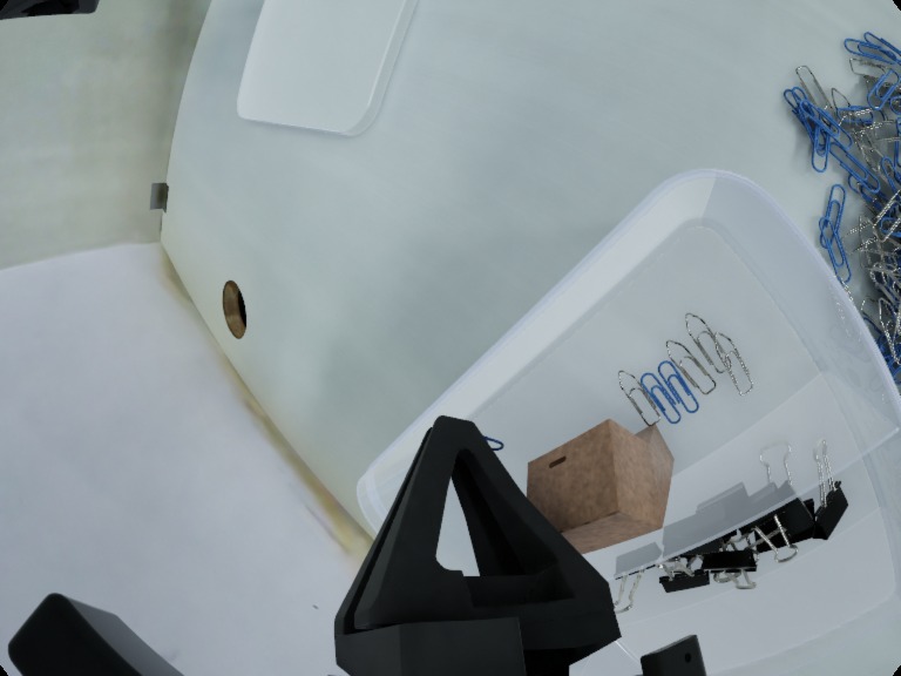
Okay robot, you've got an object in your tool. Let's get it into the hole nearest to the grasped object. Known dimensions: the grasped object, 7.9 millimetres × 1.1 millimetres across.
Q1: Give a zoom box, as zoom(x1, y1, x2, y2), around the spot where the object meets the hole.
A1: zoom(460, 370, 580, 490)
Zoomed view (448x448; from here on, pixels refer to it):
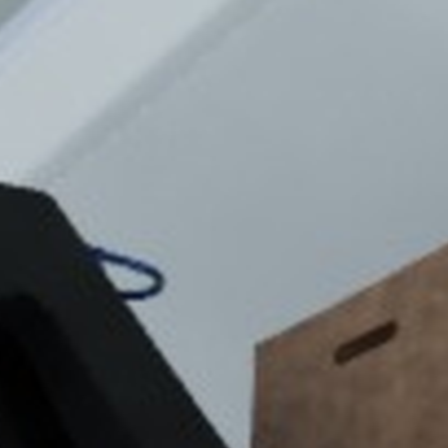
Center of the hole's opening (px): x=365, y=342
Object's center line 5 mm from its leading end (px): x=118, y=277
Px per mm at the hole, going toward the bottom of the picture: 9.5
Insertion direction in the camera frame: [0.81, 0.50, 0.29]
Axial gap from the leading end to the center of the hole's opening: 20 mm
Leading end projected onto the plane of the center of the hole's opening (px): x=299, y=358
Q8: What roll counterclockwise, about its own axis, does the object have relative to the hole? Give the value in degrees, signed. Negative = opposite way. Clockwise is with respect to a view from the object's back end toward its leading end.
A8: -3
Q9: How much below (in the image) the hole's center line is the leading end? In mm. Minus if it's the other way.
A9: +5
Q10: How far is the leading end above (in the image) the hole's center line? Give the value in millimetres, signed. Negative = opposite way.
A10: -5
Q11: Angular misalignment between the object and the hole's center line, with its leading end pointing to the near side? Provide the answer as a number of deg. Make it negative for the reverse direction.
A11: +6
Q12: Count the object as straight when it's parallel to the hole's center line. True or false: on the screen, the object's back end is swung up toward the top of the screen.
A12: False
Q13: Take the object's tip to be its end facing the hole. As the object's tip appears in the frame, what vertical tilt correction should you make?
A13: Tip tilted down
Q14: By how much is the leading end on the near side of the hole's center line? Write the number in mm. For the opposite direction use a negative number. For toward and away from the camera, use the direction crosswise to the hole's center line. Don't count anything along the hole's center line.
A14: -9
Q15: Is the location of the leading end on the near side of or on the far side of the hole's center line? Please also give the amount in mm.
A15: 9 mm to the far side
